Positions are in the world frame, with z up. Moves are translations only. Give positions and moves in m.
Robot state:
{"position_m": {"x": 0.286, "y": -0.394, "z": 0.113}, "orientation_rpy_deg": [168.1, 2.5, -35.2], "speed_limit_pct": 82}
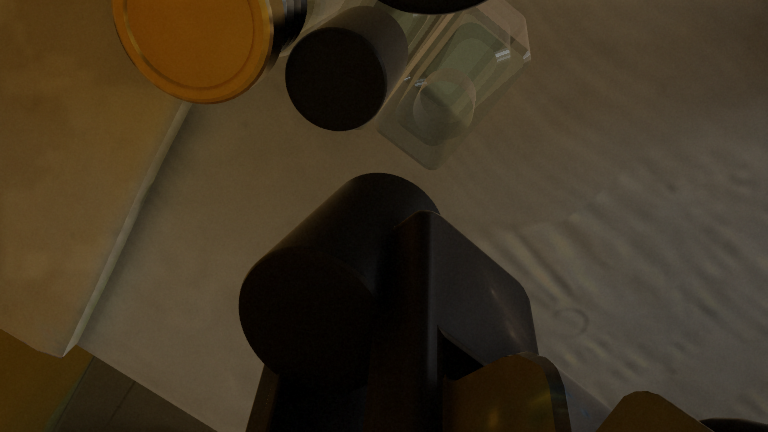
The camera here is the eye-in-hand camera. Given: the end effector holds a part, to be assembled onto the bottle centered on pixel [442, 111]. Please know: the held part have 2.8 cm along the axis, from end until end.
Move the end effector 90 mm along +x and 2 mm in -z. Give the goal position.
{"x": 0.376, "y": -0.394, "z": 0.111}
